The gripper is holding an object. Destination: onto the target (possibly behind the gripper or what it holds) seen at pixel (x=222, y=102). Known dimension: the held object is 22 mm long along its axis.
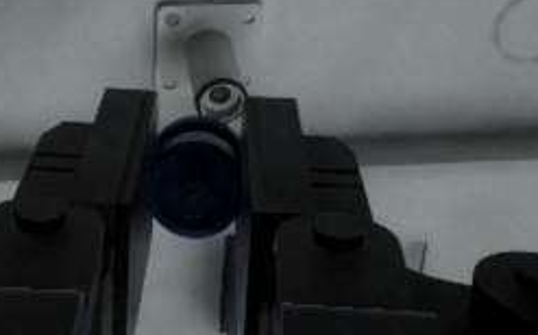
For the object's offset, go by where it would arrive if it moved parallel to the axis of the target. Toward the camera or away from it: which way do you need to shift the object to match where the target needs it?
Away

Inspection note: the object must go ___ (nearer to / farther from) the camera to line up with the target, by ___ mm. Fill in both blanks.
Farther from, 5.9 mm

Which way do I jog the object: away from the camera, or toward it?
away

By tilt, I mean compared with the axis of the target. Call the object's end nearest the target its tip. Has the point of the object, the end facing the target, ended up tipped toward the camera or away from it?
Away from it

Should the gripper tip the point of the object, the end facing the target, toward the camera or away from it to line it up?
Toward the camera

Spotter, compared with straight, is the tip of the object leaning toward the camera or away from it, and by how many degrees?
Away from the camera, 25°

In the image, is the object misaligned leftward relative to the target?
Yes

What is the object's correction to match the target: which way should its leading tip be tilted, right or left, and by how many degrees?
Left, 4 degrees

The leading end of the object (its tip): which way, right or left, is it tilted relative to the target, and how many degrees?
Right, 4°

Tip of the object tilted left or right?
Right
